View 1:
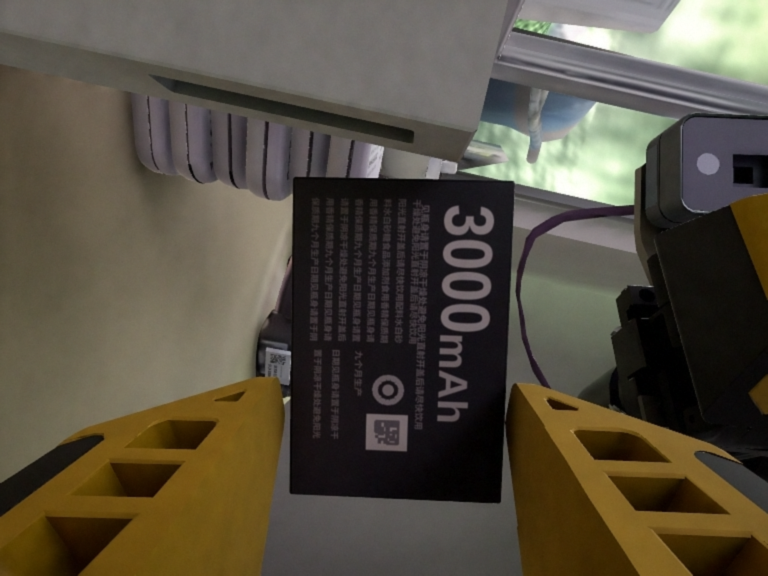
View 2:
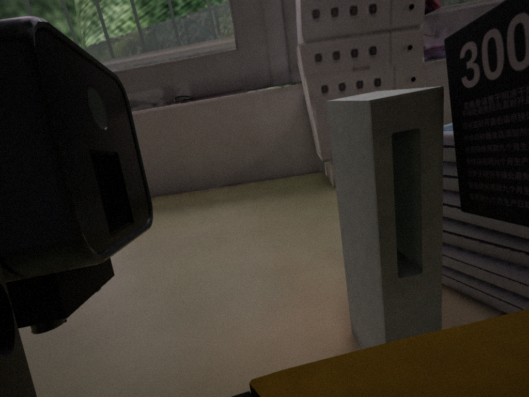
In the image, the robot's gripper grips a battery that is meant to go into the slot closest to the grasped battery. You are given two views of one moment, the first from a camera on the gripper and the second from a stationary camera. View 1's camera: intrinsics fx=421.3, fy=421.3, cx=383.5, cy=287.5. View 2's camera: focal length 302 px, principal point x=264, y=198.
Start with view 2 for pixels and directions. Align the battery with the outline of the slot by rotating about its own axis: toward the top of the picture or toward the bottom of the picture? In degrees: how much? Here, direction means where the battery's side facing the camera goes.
Down, 1°

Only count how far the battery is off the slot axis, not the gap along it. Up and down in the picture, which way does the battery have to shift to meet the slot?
Down

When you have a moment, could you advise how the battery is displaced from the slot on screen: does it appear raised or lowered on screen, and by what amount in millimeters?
Raised, 27.4 mm

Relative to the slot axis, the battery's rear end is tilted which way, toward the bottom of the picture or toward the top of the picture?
Up

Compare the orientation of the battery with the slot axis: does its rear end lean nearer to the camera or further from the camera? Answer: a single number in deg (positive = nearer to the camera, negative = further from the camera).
+6

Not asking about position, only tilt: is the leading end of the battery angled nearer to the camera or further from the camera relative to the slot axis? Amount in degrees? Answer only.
Further, 6°

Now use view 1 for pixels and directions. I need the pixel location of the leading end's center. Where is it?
x=403, y=180

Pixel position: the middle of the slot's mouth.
x=285, y=110

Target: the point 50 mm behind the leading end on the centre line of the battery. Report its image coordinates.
x=396, y=403

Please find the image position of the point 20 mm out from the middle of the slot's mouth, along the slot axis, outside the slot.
x=264, y=213

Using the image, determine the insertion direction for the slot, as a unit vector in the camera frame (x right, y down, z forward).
[0.22, -0.97, -0.08]

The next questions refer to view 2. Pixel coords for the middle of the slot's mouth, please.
x=408, y=209

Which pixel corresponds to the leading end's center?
x=462, y=126

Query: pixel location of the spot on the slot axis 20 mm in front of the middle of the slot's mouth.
x=450, y=235

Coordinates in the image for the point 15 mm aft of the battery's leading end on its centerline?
x=507, y=118

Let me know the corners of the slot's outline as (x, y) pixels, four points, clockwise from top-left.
x=391, y=133, x=420, y=127, x=422, y=273, x=398, y=278

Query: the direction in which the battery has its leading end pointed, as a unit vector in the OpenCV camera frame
[-0.04, -0.12, 0.99]

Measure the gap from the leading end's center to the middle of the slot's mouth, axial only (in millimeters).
5.8 mm

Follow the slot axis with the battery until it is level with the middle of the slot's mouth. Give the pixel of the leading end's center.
x=448, y=124

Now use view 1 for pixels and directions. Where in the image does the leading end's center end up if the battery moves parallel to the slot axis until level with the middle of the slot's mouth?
x=408, y=153

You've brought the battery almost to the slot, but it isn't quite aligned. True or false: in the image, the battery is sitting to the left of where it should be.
False

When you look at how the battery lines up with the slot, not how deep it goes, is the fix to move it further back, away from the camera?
No

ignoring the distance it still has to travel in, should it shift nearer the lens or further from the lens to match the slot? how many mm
nearer the lens, 8.2 mm
